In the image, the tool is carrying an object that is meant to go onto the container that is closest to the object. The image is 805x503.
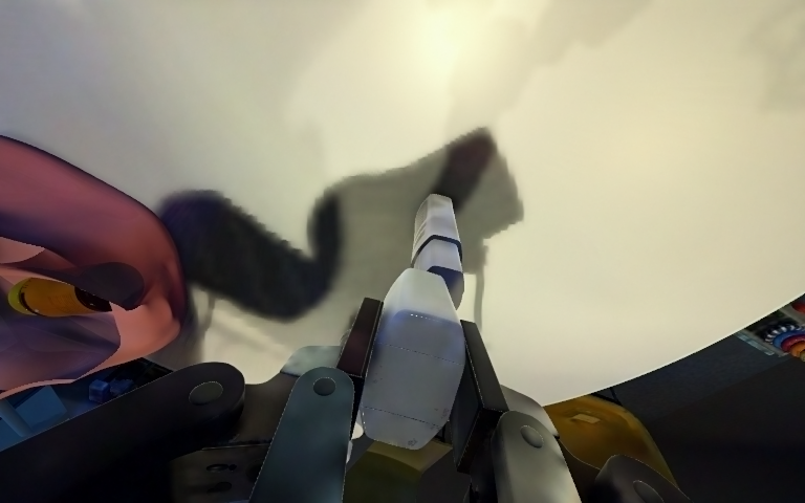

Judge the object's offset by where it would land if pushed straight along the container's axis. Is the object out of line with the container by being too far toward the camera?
Yes

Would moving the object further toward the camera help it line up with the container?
No

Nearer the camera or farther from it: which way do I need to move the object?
Farther from it.

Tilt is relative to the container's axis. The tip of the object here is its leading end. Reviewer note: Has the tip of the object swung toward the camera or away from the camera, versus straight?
The tip has swung 19° away from the camera.

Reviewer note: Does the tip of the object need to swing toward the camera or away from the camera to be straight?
The tip needs to swing 19° toward the camera.

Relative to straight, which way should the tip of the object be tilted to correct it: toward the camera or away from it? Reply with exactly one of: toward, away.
toward

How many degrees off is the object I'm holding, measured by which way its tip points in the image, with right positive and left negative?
-2°

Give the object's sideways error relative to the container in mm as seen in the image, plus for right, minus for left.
-11.3 mm
